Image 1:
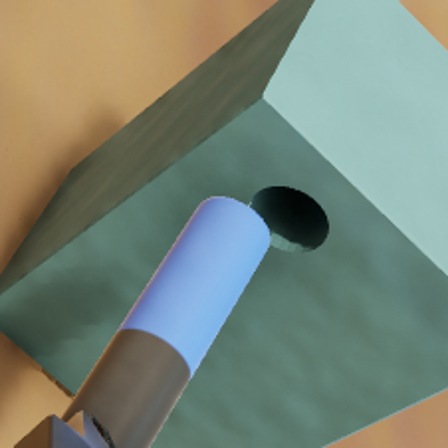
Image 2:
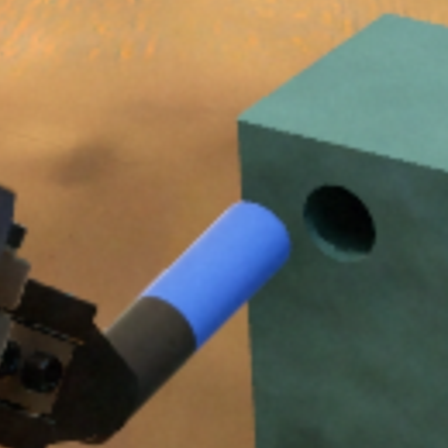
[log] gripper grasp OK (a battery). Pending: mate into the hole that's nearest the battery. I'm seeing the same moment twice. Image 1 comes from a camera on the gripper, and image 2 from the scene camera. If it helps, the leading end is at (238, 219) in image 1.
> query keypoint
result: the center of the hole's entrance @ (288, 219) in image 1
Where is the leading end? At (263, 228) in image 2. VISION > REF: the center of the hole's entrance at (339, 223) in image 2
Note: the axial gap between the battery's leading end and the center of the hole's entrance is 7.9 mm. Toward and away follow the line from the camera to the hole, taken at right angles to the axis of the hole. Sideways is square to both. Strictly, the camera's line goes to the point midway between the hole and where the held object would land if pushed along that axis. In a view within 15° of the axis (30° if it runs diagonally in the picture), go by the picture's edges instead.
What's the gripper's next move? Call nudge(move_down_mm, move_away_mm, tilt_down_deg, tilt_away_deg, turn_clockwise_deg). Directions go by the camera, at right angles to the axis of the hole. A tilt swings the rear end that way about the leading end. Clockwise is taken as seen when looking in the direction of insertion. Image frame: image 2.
nudge(5.4, -4.3, -7, -6, 0)
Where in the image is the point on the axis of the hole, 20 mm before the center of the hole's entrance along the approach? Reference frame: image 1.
(239, 319)
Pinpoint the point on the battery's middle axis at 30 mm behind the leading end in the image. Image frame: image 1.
(129, 394)
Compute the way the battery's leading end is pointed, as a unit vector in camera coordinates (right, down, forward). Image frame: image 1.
[0.45, -0.69, 0.57]
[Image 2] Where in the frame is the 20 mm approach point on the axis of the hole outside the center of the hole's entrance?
(256, 284)
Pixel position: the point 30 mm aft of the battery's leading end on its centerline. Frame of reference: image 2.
(138, 353)
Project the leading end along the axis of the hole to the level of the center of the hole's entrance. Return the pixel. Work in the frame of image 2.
(295, 205)
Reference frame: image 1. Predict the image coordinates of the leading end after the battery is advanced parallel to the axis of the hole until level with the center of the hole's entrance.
(257, 182)
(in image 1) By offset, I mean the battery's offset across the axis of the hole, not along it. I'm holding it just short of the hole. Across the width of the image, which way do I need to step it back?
To the right.
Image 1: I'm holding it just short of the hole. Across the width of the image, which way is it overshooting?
To the left.
